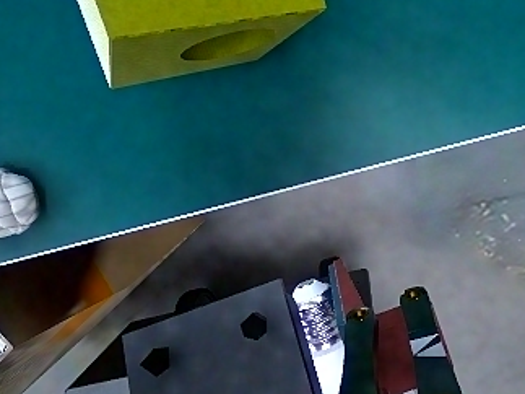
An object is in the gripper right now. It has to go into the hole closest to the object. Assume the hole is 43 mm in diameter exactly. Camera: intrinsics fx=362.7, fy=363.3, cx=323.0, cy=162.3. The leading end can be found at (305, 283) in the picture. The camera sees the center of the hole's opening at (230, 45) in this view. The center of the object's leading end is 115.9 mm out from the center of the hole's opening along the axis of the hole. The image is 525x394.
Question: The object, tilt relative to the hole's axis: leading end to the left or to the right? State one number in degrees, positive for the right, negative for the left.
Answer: -2
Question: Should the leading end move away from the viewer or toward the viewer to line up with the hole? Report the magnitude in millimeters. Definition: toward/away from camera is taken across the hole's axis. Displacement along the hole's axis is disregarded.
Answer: Hard to tell from this view: probably between 0.0 mm and 14.0 mm away. I'd look again from closer, or from another side.
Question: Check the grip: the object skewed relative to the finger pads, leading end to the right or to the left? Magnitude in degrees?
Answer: 0 degrees
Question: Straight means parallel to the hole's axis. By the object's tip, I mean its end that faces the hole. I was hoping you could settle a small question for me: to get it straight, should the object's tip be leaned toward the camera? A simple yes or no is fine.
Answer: Yes
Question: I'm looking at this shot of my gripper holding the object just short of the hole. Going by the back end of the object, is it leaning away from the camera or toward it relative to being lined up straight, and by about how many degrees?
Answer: Toward the camera, 10°
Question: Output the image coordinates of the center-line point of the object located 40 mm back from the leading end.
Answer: (333, 361)
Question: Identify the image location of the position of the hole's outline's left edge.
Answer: (181, 58)
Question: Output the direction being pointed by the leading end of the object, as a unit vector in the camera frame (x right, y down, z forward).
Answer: [-0.33, -0.94, 0.01]
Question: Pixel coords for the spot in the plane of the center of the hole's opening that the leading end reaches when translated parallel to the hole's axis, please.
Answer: (229, 44)
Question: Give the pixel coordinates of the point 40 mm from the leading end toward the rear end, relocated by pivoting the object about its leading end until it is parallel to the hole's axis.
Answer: (328, 354)
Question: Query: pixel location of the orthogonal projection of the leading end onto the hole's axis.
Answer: (304, 281)
